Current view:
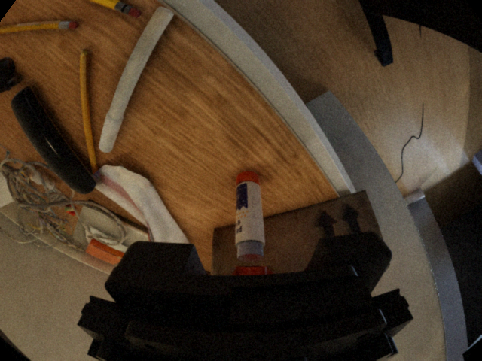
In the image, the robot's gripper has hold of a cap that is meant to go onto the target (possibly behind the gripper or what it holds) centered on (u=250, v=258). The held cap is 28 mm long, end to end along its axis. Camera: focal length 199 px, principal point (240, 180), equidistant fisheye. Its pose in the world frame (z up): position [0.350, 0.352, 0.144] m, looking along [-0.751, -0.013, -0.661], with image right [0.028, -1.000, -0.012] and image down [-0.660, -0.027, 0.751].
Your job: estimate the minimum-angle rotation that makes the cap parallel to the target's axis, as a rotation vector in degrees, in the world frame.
[-1, 18, 0]
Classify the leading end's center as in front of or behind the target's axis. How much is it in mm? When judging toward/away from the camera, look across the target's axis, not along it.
Hard to tell from this view: probably between 8.0 mm in front and 3.0 mm behind. A closer look or another angle would help.
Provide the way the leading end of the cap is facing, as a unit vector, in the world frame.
[0.31, 0.02, -0.95]
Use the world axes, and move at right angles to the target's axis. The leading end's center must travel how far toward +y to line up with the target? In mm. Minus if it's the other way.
0.5
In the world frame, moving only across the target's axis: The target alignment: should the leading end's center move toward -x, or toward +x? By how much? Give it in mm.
Unclear from this view: probably between 8.0 mm -x and 4.0 mm +x. A closer look or another angle would help.
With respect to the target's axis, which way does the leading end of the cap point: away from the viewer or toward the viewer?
toward
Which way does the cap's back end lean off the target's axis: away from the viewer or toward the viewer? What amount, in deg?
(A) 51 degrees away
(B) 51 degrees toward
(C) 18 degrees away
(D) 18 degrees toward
C
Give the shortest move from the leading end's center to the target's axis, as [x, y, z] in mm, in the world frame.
[0.0, 0.5, 0.0]
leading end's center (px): (251, 266)
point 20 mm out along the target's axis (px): (250, 281)
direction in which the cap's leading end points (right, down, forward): [0.00, -0.92, 0.39]
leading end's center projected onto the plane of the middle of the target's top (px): (251, 258)
